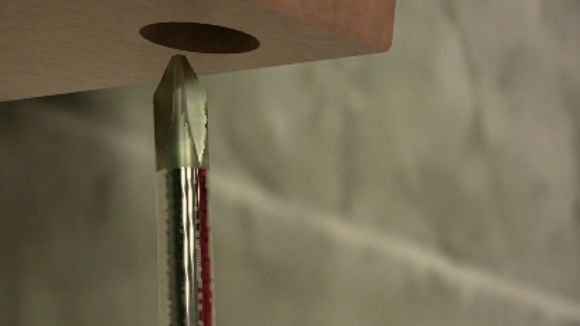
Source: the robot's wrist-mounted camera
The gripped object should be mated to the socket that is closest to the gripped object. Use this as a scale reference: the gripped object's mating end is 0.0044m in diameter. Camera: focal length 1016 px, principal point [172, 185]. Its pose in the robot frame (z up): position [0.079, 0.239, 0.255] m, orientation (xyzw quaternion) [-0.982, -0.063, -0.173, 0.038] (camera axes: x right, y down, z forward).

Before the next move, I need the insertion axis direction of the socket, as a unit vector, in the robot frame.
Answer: [0.00, 1.00, 0.00]
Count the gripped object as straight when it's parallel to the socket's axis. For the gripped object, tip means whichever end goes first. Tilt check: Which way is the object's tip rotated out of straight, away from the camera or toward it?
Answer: The tip is rotated 3° away from the camera.
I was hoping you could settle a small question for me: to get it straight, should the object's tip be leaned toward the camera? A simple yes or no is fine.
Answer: Yes
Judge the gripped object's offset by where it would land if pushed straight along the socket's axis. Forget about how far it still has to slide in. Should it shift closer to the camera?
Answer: Yes
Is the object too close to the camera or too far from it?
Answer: Too far
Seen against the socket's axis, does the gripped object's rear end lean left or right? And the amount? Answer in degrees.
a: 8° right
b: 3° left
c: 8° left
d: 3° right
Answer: a
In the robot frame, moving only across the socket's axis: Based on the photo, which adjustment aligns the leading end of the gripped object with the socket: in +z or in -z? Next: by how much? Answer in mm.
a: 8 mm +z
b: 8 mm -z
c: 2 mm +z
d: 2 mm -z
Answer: c
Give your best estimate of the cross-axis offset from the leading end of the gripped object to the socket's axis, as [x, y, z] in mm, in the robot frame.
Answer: [0.8, 0.0, 2.4]
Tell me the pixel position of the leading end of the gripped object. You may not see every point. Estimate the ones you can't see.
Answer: [178, 56]
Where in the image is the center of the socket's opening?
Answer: [199, 38]
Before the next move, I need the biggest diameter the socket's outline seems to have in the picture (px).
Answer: 122
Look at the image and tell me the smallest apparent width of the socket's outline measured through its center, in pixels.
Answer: 29
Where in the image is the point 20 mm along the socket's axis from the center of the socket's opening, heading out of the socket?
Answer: [172, 287]
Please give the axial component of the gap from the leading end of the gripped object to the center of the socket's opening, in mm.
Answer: 1
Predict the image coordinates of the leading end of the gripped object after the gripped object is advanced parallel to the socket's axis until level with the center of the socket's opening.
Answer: [180, 42]
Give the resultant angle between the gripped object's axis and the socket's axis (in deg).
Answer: 9
